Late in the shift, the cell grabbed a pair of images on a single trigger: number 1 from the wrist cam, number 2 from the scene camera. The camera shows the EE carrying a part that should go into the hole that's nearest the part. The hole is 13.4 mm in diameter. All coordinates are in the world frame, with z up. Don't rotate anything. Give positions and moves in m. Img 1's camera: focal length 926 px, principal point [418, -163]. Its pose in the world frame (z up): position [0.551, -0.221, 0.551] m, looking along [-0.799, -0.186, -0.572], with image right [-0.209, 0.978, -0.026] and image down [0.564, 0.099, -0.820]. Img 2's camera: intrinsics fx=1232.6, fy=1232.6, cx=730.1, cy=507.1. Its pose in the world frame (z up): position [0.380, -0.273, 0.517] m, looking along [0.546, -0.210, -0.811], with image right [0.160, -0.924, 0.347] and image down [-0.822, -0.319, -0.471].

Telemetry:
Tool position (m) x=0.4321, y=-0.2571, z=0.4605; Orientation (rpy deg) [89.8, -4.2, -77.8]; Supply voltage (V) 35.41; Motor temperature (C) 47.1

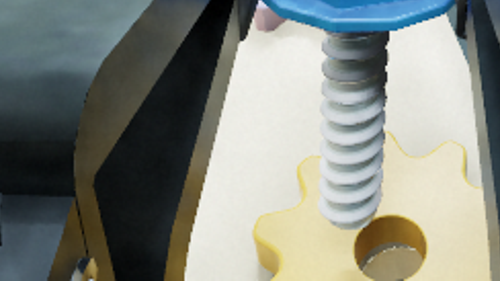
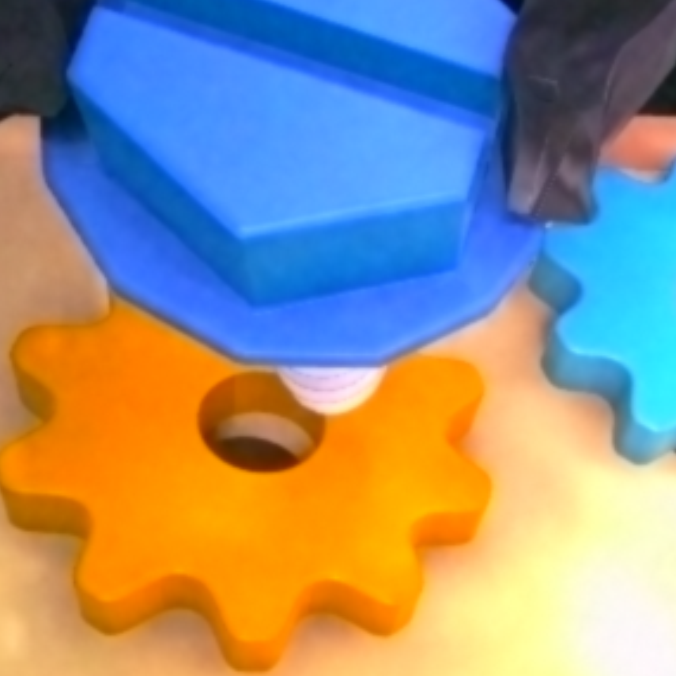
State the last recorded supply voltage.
35.41 V

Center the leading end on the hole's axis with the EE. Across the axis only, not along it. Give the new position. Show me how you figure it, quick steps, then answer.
Now at x=0.4321, y=-0.2571, z=0.4605
Move by x=-0.0014, y=0.0066, z=0.0000
x: 0.4321 - 0.0014 = 0.4307
y: -0.2571 + 0.0066 = -0.2505
z: 0.4605 + 0.0000 = 0.4605
So: x=0.4307, y=-0.2505, z=0.4605
